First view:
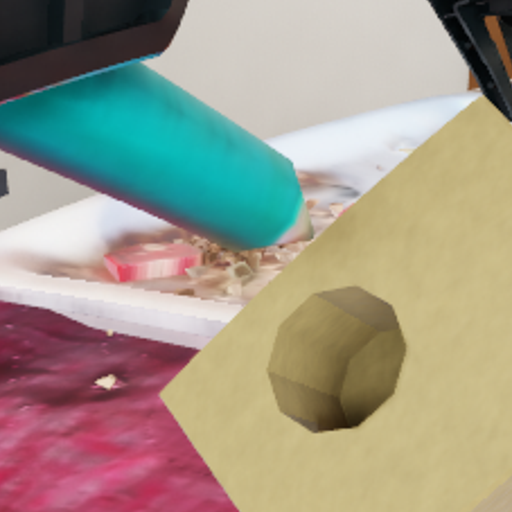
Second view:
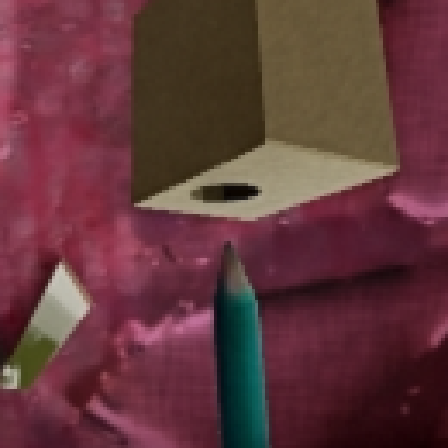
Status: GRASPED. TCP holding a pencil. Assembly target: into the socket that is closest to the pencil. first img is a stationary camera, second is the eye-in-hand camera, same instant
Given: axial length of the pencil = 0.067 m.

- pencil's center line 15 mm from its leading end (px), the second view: (235, 345)
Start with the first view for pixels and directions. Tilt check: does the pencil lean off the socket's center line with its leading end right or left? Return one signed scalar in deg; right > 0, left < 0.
-1
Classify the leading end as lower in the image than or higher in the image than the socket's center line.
higher
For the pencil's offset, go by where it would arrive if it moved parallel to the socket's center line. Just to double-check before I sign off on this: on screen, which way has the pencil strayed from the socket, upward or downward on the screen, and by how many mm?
Upward, 7.2 mm
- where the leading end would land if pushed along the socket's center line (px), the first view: (361, 270)
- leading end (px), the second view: (228, 241)
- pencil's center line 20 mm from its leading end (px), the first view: (159, 153)
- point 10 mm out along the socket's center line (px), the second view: (227, 253)
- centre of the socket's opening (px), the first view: (334, 358)
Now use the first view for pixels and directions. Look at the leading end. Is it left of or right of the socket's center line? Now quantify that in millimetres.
2.1 mm right
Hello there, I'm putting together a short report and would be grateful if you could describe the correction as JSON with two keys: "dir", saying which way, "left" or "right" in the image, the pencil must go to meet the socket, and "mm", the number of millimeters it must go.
{"dir": "left", "mm": 2.1}
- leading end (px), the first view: (309, 235)
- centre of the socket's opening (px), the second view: (225, 193)
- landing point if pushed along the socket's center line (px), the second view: (225, 180)
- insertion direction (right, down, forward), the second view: [-0.05, -0.94, 0.34]
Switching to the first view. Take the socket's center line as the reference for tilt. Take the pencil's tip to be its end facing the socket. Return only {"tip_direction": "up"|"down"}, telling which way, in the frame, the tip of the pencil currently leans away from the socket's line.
{"tip_direction": "up"}
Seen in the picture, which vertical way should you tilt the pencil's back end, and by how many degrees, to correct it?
Up, 3°
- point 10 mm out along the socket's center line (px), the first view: (276, 331)
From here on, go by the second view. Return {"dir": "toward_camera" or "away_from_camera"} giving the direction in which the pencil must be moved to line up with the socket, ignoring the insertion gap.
{"dir": "away_from_camera"}
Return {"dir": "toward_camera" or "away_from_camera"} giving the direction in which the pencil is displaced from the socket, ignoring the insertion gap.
{"dir": "toward_camera"}
